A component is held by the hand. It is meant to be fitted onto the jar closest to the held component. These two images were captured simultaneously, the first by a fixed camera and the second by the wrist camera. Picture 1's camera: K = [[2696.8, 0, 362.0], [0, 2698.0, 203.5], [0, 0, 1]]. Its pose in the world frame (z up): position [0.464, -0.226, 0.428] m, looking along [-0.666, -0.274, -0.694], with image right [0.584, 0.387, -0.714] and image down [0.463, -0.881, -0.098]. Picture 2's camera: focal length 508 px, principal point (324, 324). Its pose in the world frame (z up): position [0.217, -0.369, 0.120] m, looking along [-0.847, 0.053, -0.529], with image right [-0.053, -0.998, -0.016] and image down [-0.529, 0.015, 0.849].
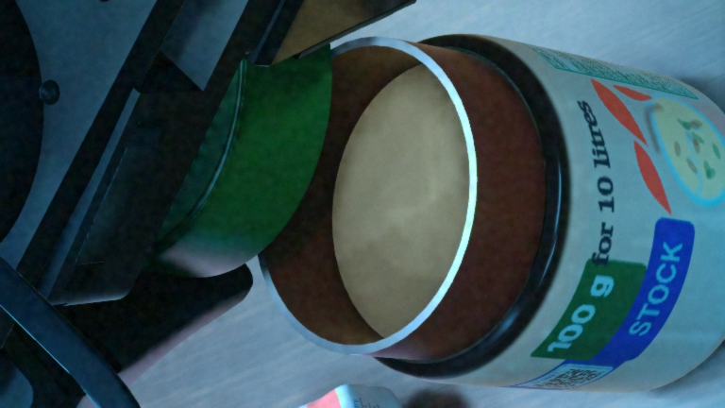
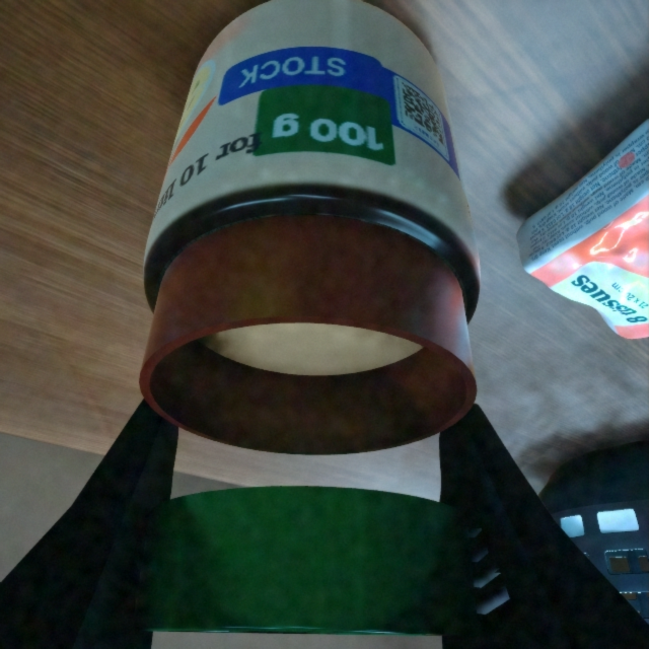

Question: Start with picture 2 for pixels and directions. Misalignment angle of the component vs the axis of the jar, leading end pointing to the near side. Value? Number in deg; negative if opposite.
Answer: 0
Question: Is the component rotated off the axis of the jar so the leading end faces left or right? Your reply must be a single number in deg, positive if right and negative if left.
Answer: 0
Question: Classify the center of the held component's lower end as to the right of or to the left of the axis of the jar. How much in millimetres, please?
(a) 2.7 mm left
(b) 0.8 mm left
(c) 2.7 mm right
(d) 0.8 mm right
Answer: d
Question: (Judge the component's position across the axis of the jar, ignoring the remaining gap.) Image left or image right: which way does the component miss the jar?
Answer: Image right
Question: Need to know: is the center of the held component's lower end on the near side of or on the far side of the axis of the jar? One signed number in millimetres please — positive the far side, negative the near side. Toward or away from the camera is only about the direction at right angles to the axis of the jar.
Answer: +31.8
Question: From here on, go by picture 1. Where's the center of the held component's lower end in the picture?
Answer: (210, 99)
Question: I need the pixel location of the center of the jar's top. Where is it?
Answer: (360, 194)
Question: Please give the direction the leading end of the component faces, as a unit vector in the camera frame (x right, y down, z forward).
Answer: [0.72, 0.10, 0.69]
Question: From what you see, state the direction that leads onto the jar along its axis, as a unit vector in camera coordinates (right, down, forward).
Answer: [0.71, 0.10, 0.69]
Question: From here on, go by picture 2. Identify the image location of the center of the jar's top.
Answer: (308, 404)
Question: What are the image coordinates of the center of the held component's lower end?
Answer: (309, 523)
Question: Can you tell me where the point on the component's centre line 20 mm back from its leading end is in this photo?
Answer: (306, 630)
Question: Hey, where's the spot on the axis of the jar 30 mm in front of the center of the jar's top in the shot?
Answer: (302, 590)
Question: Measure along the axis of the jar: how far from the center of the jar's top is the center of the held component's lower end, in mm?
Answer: 14.6 mm
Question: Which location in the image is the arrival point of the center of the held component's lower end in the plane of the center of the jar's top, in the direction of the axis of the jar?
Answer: (311, 458)
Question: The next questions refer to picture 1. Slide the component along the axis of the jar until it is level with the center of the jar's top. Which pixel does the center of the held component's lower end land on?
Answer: (267, 109)
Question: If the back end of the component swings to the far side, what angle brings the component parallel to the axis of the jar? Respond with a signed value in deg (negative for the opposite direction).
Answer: 0
